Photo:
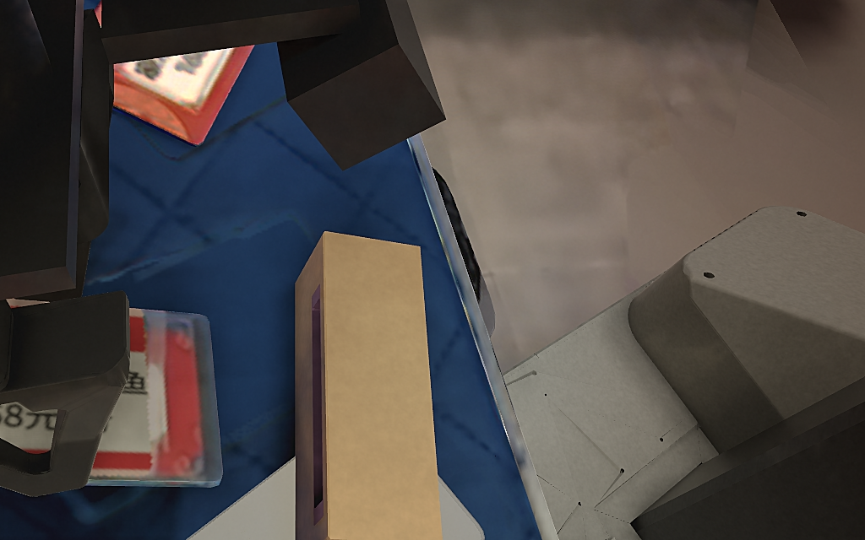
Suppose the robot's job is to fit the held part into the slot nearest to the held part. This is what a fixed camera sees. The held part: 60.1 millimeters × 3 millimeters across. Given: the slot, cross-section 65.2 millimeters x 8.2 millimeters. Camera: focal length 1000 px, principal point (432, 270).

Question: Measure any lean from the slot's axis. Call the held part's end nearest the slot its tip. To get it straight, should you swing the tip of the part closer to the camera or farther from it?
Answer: closer
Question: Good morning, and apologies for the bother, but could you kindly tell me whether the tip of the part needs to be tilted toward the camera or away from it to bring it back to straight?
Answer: Toward
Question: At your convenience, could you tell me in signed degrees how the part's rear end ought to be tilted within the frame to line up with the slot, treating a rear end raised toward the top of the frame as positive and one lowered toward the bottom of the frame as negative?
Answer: +2.4°
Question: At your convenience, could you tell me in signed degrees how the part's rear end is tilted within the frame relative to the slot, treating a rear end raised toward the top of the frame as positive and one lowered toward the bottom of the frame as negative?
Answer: -2.4°
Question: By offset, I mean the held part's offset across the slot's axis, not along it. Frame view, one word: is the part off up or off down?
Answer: down
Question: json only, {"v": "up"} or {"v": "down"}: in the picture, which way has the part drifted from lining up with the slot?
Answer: {"v": "down"}
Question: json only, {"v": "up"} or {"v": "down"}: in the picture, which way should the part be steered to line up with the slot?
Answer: {"v": "up"}
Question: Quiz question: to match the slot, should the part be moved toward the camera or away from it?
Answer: Toward it
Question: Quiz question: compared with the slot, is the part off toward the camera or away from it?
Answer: Away from it
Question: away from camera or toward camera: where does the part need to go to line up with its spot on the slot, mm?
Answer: toward camera, 2.5 mm
